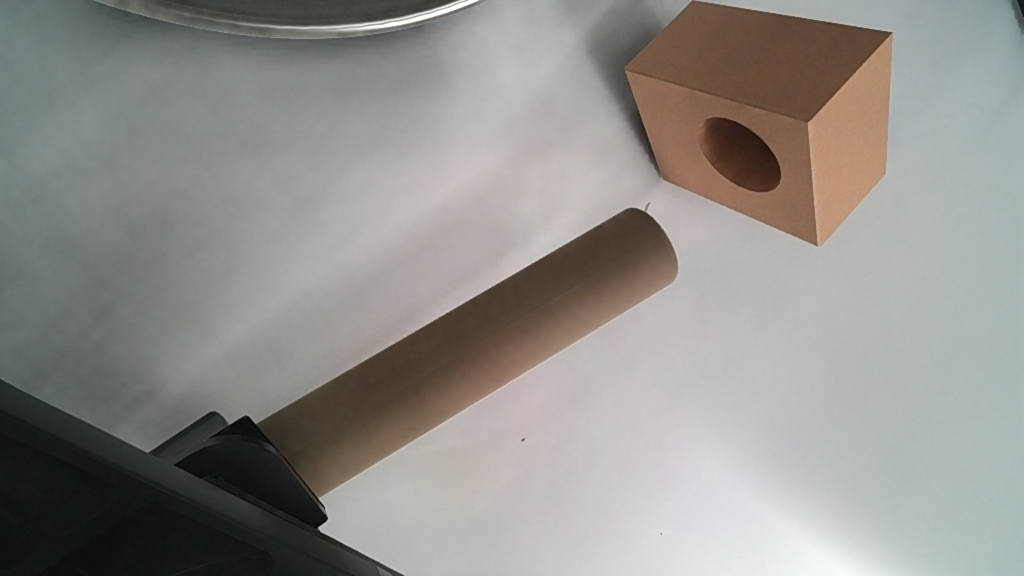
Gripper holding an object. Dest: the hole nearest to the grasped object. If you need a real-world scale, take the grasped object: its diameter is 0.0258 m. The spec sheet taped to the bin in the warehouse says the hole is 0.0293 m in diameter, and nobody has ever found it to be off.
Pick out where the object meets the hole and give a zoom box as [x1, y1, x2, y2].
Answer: [330, 30, 830, 530]
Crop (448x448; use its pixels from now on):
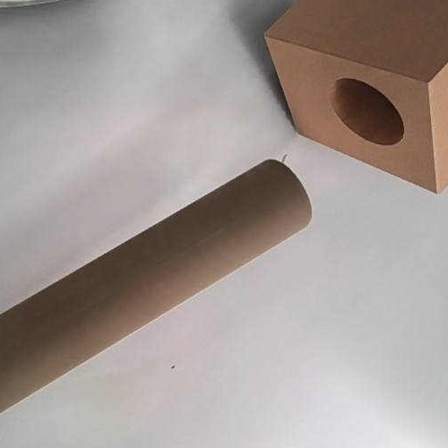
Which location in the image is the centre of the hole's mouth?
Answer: (364, 112)
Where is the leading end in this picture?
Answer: (291, 190)
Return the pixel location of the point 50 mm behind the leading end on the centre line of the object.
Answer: (161, 267)
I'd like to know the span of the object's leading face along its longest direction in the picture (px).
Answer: 76 px
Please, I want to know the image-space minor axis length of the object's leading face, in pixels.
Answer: 29 px
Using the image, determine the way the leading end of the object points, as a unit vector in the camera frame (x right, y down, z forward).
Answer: [0.86, -0.50, 0.14]
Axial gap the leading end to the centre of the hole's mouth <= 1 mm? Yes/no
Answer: No
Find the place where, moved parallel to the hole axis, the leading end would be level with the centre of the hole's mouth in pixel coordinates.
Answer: (362, 114)
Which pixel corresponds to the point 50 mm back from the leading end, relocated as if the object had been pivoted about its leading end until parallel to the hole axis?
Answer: (187, 300)
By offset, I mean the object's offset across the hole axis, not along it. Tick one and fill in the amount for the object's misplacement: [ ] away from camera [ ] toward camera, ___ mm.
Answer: Away from camera, 1.9 mm
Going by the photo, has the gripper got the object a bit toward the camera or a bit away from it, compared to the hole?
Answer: A bit away from the camera, 1.9 mm.
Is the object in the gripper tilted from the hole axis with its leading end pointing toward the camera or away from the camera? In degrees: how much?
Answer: Away, 2 degrees
